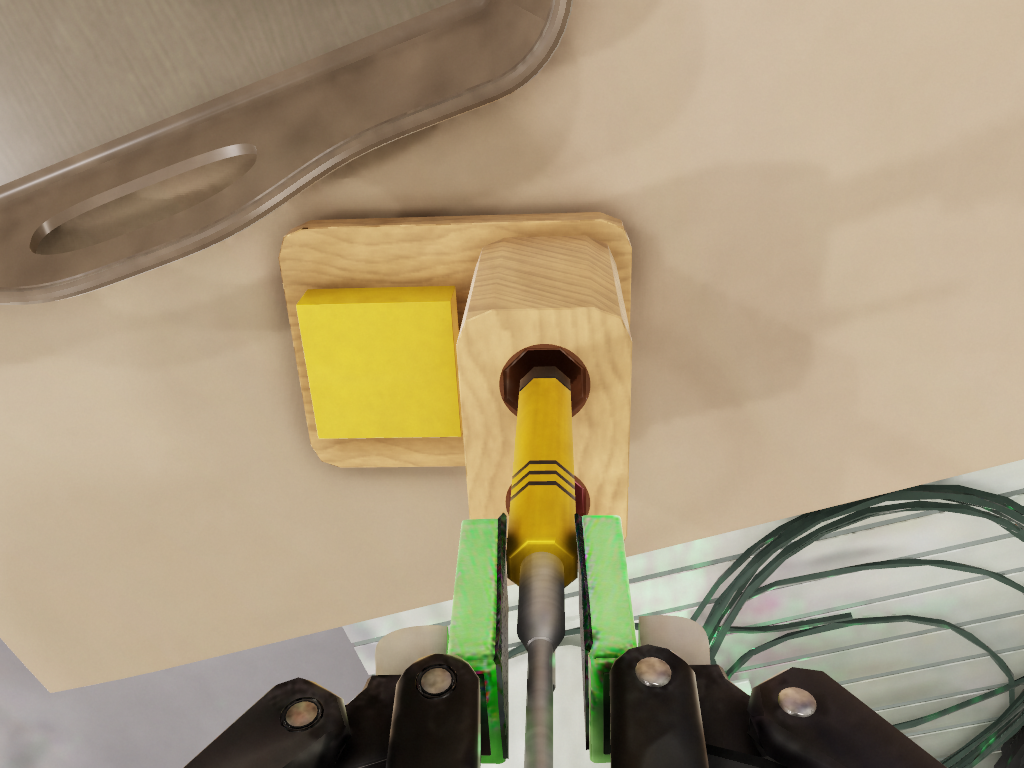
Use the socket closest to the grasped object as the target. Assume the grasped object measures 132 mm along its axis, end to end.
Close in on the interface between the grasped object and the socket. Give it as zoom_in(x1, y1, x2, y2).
zoom_in(440, 310, 640, 510)
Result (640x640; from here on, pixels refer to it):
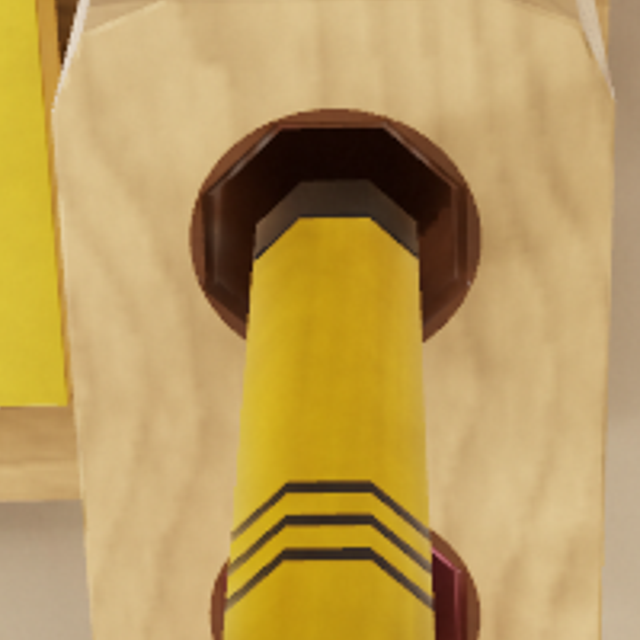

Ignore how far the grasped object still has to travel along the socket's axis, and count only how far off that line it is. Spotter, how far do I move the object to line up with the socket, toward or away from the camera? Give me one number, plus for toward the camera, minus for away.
-1.5 mm

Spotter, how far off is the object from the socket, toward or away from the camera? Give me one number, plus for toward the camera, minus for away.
+1.5 mm

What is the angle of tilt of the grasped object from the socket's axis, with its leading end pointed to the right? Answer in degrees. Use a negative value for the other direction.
0

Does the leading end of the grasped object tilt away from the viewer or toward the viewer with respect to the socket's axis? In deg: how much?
Away, 1°

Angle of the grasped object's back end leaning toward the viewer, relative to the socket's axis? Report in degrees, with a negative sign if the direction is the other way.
1
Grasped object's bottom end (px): [337, 247]
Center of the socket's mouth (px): [335, 241]
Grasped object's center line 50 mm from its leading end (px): [330, 586]
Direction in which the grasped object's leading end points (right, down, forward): [0.04, -0.44, 0.90]
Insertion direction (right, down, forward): [0.04, -0.45, 0.89]
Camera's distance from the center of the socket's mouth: 22.5 cm
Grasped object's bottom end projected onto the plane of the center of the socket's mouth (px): [337, 225]
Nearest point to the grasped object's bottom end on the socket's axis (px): [334, 263]
